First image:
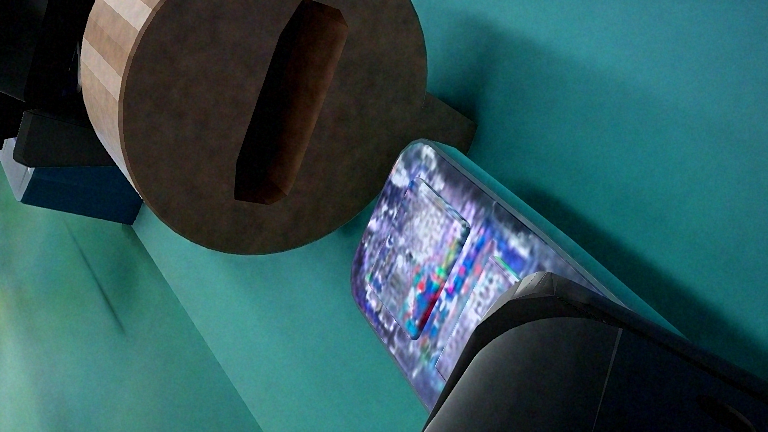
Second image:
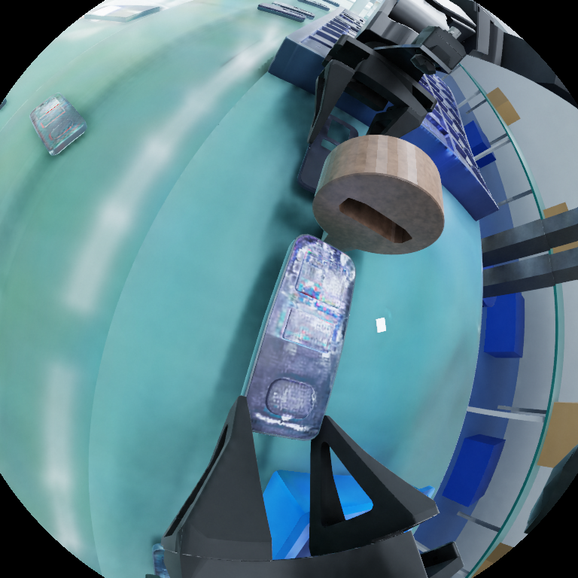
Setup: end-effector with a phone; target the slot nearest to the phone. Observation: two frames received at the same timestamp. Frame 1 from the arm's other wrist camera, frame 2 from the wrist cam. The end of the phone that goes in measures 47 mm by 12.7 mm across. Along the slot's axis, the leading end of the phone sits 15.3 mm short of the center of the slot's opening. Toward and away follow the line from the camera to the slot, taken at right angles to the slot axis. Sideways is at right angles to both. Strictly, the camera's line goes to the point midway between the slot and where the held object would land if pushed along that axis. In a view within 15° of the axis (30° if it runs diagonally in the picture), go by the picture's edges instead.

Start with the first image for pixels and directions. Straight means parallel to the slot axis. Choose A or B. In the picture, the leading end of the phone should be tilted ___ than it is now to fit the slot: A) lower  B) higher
A
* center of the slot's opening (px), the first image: (289, 107)
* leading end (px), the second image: (326, 247)
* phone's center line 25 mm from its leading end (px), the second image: (318, 280)
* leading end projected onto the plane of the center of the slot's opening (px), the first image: (358, 185)

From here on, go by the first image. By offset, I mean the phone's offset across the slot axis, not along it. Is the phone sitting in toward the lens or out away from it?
out

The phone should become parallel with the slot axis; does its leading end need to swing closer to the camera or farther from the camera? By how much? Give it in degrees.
5.4° closer
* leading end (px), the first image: (387, 209)
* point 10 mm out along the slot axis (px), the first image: (307, 121)

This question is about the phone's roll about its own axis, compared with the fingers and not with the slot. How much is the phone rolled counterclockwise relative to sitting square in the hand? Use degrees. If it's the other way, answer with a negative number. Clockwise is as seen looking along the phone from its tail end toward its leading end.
0.1
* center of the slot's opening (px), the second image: (377, 222)

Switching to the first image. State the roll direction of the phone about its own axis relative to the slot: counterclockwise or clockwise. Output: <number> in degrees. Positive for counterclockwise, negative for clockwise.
-0.3

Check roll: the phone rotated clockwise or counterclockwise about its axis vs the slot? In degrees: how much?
0.3° clockwise
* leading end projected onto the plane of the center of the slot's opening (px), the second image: (331, 227)

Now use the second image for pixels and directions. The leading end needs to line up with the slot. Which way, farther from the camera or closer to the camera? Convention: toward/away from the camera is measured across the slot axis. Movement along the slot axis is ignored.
closer
